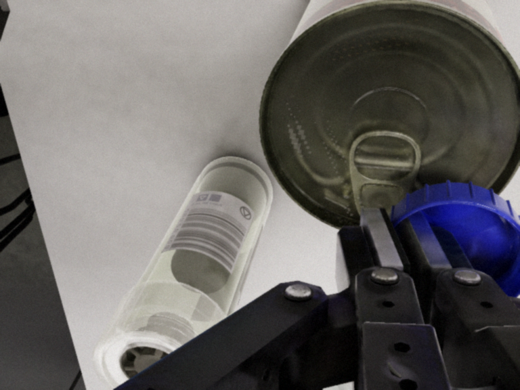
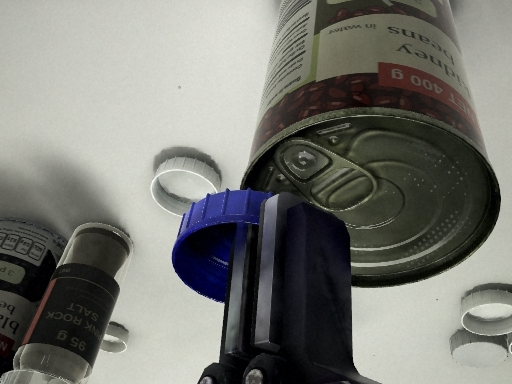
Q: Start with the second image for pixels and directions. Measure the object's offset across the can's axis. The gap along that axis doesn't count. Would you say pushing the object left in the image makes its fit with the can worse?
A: Yes
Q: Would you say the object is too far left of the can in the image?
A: Yes
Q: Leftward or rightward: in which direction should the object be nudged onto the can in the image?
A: Rightward
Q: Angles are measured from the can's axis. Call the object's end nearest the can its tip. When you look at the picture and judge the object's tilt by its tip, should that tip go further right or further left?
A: The tip should go further right.
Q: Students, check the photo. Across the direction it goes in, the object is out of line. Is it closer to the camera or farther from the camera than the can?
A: Closer
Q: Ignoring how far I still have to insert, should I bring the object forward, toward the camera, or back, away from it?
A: I should bring it back.
